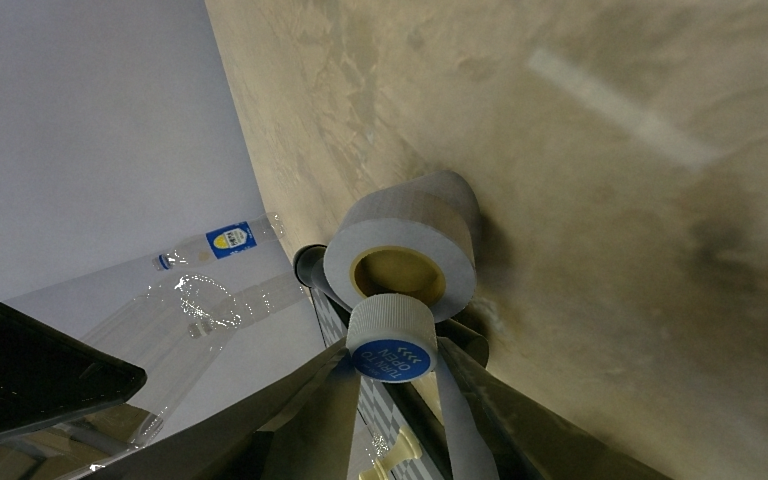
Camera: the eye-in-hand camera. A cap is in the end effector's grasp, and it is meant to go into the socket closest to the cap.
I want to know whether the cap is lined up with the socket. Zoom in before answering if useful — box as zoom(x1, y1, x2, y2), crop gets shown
zoom(300, 210, 510, 420)
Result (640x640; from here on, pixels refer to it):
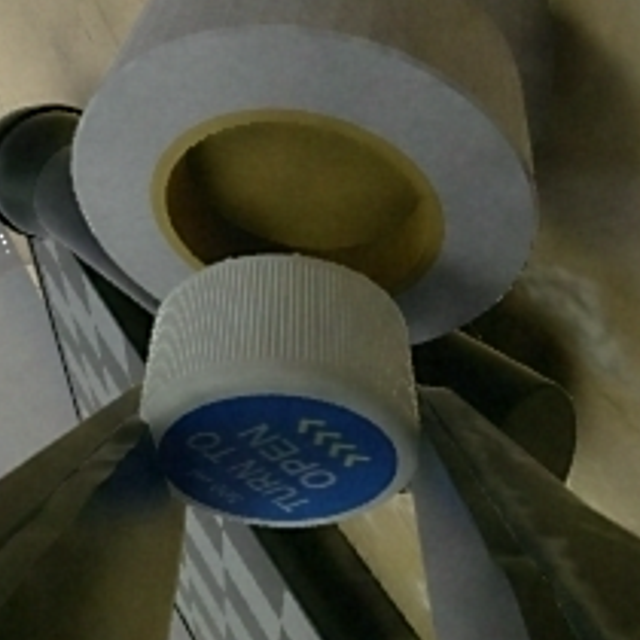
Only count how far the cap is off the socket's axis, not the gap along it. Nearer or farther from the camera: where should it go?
nearer
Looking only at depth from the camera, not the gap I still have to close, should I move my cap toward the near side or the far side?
Toward the near side.
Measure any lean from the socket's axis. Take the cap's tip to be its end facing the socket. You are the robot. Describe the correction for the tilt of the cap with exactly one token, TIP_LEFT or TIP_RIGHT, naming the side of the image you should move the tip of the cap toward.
TIP_RIGHT
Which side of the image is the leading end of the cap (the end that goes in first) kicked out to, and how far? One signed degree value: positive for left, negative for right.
7°
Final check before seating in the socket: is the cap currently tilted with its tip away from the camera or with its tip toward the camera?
It is tilted with its tip 4° away from the camera.
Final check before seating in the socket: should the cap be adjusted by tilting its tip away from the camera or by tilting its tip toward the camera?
It should be adjusted by tilting its tip 4° toward the camera.
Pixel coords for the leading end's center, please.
(280, 338)
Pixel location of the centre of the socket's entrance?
(292, 222)
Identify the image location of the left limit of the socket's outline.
(164, 196)
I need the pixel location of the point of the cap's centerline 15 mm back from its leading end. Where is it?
(277, 460)
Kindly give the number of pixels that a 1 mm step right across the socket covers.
8.4
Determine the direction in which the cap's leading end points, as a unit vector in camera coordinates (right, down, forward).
[0.05, -0.58, 0.81]
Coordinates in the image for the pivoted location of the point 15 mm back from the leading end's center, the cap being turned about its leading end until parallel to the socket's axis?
(257, 463)
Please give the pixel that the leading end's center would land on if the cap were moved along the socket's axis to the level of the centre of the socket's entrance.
(290, 282)
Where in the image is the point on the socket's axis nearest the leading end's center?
(281, 277)
